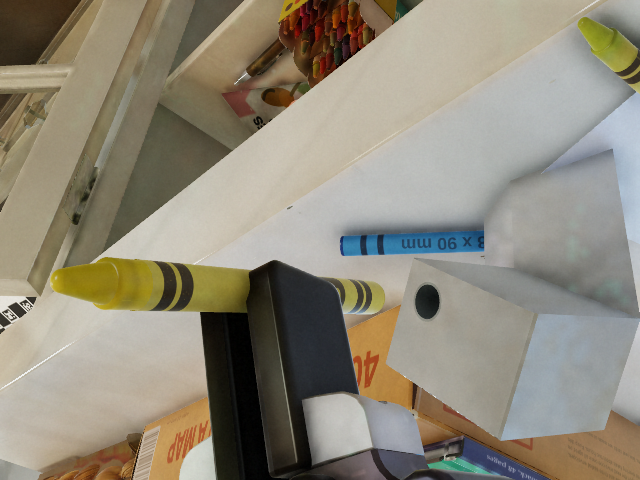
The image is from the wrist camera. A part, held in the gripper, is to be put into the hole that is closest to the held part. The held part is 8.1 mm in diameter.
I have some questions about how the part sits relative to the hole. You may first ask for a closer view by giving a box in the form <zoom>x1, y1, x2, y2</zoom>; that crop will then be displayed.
<zoom>250, 190, 490, 430</zoom>
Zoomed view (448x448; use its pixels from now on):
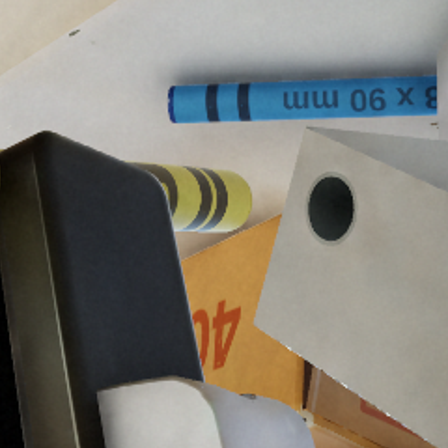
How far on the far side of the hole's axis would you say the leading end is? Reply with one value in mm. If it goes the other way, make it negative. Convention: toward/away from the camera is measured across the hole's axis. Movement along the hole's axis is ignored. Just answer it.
-3.8
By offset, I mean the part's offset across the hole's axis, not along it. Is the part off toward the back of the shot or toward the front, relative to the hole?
Toward the front
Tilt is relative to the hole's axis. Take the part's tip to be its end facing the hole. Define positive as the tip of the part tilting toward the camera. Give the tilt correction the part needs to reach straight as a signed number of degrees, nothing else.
21
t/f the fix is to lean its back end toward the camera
false
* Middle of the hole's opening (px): (330, 208)
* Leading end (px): (227, 200)
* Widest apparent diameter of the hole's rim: 65 px
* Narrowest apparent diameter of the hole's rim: 45 px
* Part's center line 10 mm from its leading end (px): (188, 198)
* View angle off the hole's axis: 46°
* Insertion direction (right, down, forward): [0.81, 0.09, 0.58]
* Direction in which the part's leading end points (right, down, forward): [0.55, 0.09, 0.83]
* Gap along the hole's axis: 22.5 mm
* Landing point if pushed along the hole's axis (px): (349, 208)
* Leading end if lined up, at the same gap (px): (208, 201)
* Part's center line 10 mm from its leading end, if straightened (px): (166, 197)
